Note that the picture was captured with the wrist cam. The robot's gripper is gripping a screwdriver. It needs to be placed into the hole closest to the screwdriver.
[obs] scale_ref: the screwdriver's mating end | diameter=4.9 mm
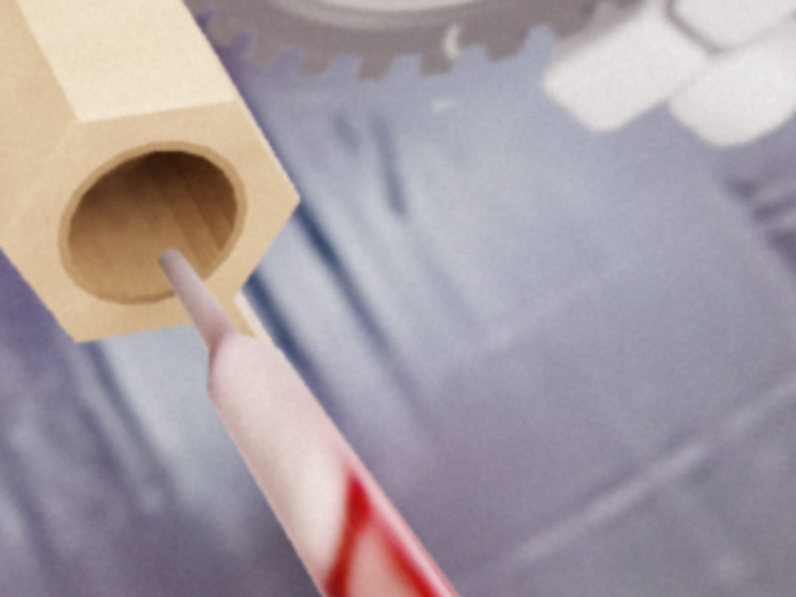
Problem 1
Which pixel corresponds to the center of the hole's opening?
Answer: [153, 224]
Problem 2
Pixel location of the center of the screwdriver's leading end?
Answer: [168, 256]
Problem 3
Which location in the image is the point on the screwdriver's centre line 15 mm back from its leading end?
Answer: [274, 419]
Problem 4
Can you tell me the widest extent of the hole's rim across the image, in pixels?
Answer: 177
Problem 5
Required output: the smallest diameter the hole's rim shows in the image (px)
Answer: 135
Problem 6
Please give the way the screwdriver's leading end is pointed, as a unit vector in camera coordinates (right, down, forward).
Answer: [-0.45, -0.71, 0.55]
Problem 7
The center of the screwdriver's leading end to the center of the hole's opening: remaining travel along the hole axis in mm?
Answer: 3.0 mm
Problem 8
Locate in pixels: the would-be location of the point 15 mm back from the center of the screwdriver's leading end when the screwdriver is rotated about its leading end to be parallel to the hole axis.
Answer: [254, 418]
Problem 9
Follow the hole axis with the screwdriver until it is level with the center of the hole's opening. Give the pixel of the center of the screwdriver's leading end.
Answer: [151, 225]
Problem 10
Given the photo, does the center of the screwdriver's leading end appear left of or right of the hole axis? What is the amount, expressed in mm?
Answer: 0.1 mm left
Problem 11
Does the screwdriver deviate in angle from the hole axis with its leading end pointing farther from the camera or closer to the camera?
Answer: Closer
